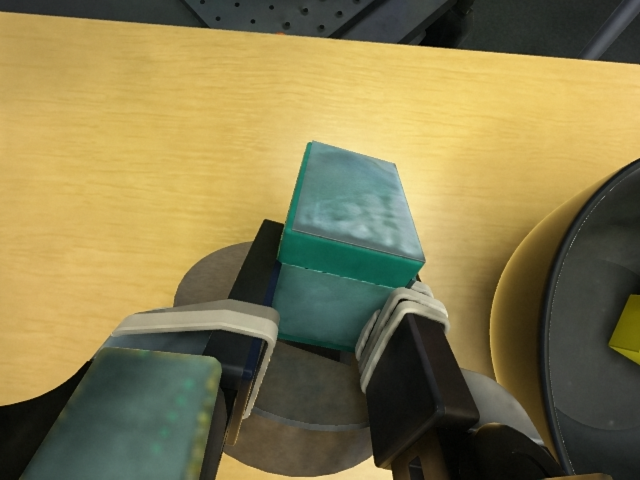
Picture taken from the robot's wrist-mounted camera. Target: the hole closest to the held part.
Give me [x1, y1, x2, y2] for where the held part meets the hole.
[120, 100, 500, 480]
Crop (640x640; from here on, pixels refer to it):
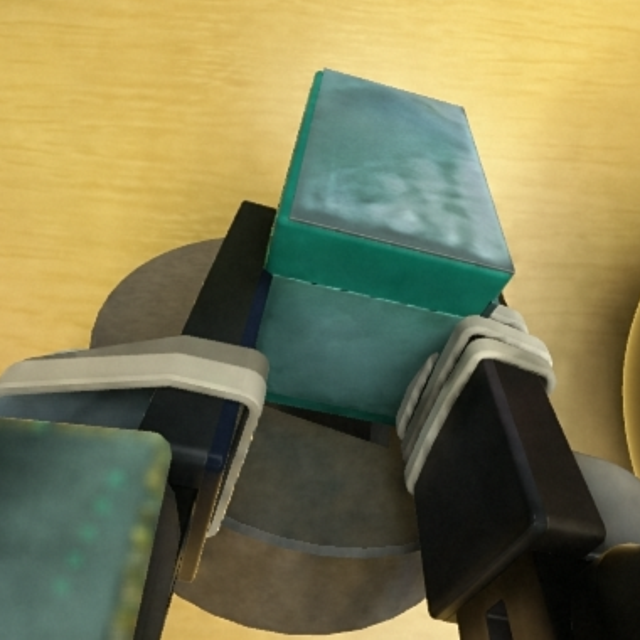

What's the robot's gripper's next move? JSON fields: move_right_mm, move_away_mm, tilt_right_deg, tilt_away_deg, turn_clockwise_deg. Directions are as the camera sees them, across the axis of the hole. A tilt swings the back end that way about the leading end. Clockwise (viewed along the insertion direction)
{"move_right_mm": -0.4, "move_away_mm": 1.8, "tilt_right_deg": -2, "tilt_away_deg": 16, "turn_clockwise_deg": 9}

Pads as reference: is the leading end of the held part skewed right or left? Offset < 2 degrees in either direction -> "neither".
neither

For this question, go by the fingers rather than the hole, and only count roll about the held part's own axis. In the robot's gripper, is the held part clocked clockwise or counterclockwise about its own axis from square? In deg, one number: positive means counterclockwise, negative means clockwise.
+1

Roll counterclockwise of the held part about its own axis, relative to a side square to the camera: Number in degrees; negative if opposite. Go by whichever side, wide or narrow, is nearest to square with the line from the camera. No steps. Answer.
+12
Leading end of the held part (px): (330, 314)
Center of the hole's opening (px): (321, 335)
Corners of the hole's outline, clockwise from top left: (278, 263), (397, 302), (388, 448), (204, 385)
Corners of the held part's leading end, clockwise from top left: (279, 230), (394, 257), (401, 431), (236, 399)
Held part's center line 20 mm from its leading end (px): (360, 238)
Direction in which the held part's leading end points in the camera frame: [-0.25, 0.72, 0.65]
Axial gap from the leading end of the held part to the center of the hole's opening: 6.4 mm
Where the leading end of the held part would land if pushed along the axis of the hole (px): (321, 341)
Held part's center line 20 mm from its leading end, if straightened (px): (362, 220)
